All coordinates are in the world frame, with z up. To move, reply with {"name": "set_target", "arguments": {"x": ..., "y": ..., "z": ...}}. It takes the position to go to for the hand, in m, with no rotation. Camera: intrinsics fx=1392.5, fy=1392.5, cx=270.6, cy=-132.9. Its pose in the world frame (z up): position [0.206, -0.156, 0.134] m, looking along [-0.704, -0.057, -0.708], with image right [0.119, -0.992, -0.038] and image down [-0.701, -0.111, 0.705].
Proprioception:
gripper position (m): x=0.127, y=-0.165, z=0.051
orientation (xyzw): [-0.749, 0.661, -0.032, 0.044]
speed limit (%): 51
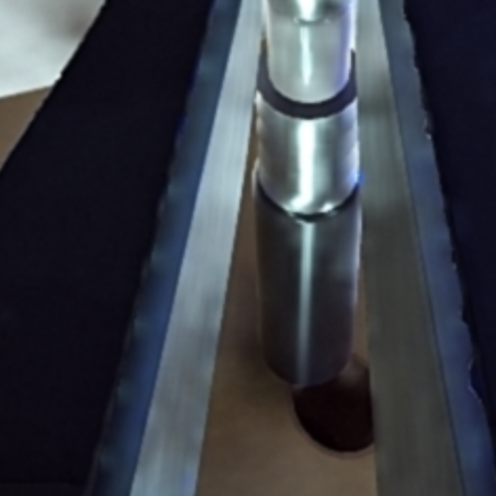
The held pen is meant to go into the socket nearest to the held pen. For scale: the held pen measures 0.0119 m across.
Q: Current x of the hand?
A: 0.127 m
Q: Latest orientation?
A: [-0.749, 0.661, -0.032, 0.044]
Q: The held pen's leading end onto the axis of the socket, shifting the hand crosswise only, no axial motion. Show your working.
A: Now at x=0.127, y=-0.165, z=0.051
Move by x=-0.001, y=-0.005, z=0.006
x: 0.127 - 0.001 = 0.126
y: -0.165 - 0.005 = -0.170
z: 0.051 + 0.006 = 0.057
Answer: {"name": "set_target", "arguments": {"x": 0.126, "y": -0.170, "z": 0.057}}
